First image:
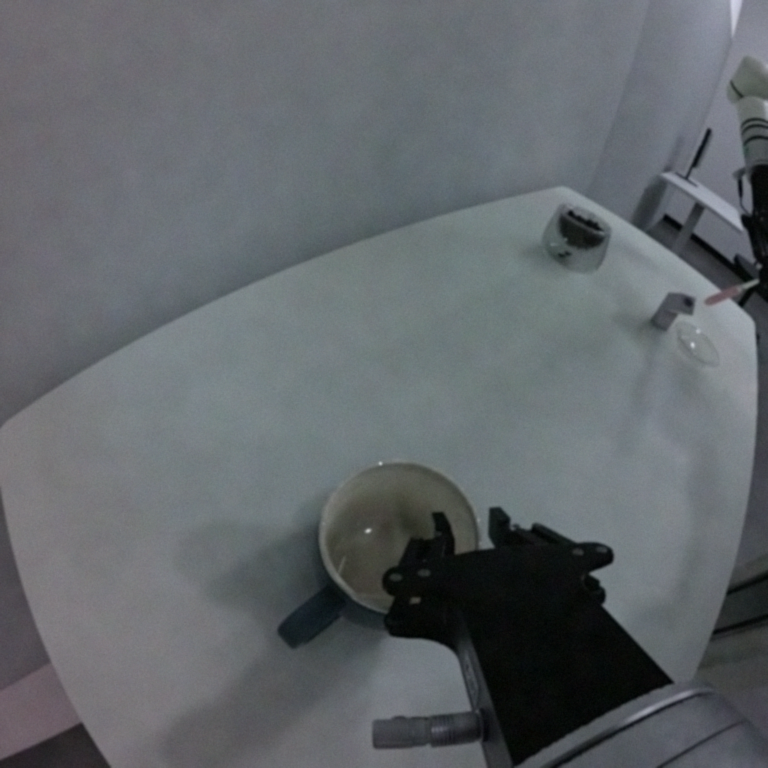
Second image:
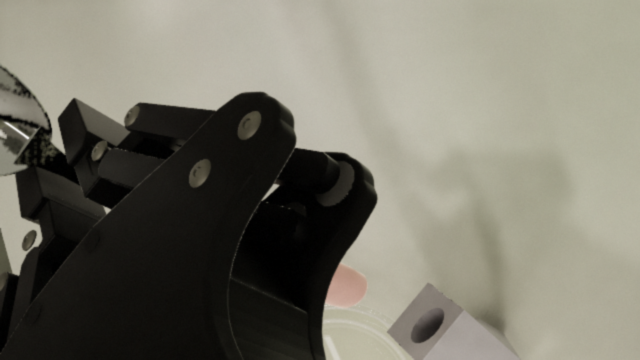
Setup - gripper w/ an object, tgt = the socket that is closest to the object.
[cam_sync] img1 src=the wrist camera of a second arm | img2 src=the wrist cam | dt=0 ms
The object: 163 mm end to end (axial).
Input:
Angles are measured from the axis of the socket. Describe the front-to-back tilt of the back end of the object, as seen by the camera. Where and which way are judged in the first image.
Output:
Leaning away from the camera
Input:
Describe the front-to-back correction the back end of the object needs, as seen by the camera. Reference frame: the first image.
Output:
Leaning toward the camera
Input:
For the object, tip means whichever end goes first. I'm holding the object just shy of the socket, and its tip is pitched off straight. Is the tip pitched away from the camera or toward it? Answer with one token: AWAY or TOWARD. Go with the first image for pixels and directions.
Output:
TOWARD
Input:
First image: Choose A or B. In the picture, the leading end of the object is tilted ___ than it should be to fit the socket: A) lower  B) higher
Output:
A
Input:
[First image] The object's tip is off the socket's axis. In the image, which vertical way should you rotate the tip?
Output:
Up
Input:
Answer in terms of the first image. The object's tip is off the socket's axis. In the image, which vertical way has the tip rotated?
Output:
Down
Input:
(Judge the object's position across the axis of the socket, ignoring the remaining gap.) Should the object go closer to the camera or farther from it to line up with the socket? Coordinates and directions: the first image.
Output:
Closer
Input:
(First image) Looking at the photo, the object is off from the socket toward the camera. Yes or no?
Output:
No
